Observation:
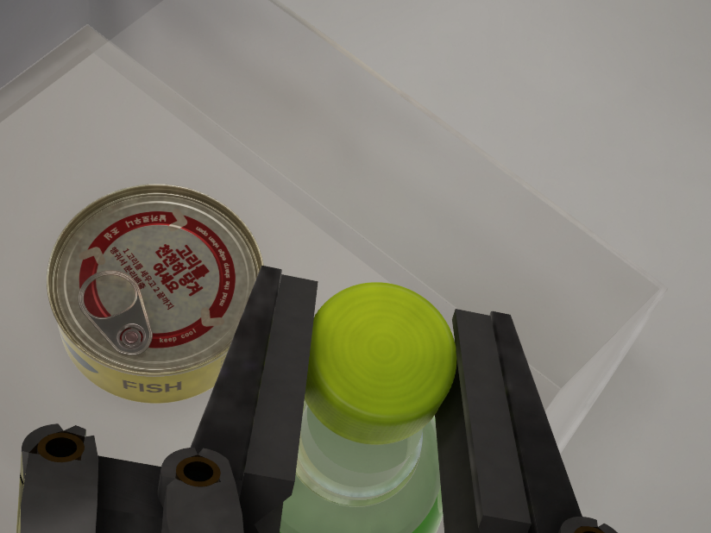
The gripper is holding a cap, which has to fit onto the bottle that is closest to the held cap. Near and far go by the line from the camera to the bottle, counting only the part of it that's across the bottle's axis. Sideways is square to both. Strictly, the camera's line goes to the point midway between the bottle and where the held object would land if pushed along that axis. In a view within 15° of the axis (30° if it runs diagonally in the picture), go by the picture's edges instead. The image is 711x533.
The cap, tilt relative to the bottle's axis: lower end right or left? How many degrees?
0.2° right
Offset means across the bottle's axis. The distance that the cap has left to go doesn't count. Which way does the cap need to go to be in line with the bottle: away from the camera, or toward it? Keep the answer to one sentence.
It needs to go toward the camera.
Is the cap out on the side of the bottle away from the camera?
Yes
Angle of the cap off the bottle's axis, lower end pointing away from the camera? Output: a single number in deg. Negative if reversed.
-0.1
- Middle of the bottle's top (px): (366, 414)
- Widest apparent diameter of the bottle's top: 119 px
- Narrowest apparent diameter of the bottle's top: 111 px
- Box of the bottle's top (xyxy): [306, 359, 423, 472]
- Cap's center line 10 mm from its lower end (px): (381, 354)
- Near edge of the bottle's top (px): (339, 466)
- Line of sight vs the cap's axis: 23.4°
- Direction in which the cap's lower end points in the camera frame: [-0.17, 0.45, 0.88]
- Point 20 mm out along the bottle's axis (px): (383, 382)
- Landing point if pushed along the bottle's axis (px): (360, 397)
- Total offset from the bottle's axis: 4 mm
